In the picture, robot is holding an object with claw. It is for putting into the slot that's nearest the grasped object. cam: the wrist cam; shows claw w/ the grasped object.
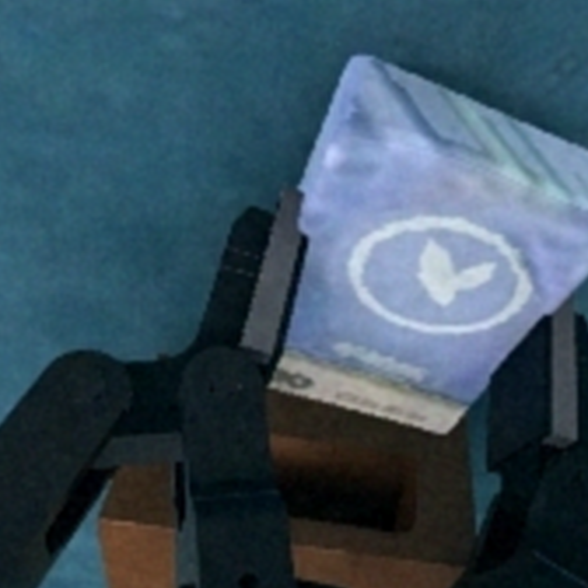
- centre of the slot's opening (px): (312, 478)
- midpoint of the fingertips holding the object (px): (413, 277)
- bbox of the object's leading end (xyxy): [244, 318, 445, 435]
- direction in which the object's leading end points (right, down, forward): [-0.34, 0.54, 0.77]
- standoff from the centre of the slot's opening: 3.44 cm
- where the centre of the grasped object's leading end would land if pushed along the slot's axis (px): (328, 457)
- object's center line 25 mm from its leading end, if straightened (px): (367, 302)
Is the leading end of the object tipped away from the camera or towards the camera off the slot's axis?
away
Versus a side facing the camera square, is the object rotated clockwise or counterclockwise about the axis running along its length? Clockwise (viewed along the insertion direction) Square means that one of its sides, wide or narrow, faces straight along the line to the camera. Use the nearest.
counterclockwise
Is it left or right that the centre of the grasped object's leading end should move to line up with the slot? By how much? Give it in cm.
0.32 cm left
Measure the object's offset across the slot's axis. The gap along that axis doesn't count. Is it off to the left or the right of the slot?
right
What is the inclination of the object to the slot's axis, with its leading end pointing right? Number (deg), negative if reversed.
-10.3
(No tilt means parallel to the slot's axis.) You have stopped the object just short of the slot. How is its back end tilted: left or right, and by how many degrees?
Right, 10.3°
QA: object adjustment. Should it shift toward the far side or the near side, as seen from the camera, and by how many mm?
Near side, 8.5 mm
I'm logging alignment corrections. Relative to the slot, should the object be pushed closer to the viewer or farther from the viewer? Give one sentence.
It should be pushed closer to the viewer.
